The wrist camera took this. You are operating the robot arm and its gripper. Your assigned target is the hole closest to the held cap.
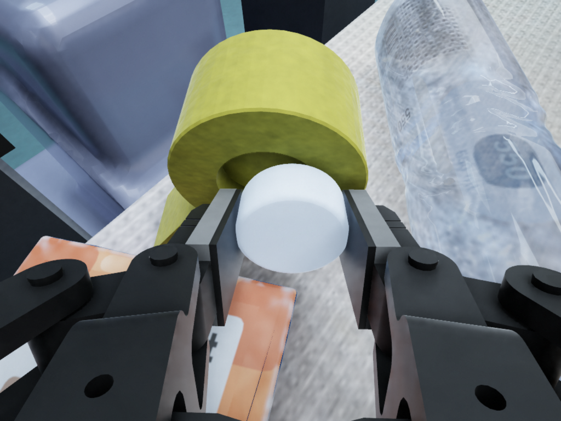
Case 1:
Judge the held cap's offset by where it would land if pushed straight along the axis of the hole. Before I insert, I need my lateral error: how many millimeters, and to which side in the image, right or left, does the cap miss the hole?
7.9 mm, right
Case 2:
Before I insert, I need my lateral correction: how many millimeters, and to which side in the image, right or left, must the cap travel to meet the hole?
7.9 mm, left
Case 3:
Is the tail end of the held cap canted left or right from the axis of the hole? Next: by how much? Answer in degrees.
0°
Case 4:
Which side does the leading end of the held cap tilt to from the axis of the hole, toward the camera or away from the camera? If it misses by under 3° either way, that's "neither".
Away
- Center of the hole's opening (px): (267, 186)
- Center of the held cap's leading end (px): (291, 204)
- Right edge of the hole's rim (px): (318, 189)
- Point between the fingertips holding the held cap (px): (291, 226)
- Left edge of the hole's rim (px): (216, 183)
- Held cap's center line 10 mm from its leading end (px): (291, 227)
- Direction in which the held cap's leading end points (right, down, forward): [0.03, -0.67, 0.74]
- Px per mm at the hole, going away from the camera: 1.8
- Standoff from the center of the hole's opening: 6.4 mm
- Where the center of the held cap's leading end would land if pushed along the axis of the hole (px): (292, 187)
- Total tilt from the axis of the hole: 17°
